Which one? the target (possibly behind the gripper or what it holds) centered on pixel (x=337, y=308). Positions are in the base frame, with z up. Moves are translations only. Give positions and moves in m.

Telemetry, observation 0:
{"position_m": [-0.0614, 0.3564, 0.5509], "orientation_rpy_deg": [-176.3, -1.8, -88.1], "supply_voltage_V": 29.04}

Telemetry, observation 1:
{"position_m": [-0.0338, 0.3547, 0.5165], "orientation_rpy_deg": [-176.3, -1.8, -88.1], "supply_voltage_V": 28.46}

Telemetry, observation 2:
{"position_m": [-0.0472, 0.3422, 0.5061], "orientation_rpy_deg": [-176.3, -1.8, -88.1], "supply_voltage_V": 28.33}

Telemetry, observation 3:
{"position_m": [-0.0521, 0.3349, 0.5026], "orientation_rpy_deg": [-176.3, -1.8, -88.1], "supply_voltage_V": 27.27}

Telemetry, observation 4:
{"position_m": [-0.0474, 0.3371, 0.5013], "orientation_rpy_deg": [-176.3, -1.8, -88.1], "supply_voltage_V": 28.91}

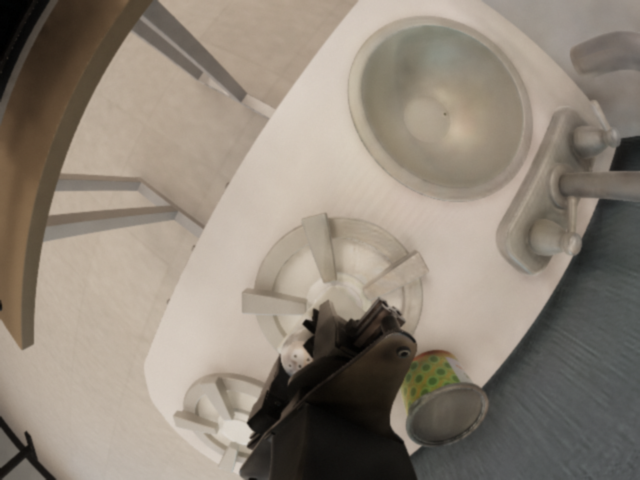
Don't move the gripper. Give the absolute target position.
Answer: [-0.0474, 0.3371, 0.5013]
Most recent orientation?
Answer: [-176.3, -1.8, -88.1]
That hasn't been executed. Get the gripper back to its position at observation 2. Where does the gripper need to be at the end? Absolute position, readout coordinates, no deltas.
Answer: [-0.0472, 0.3422, 0.5061]
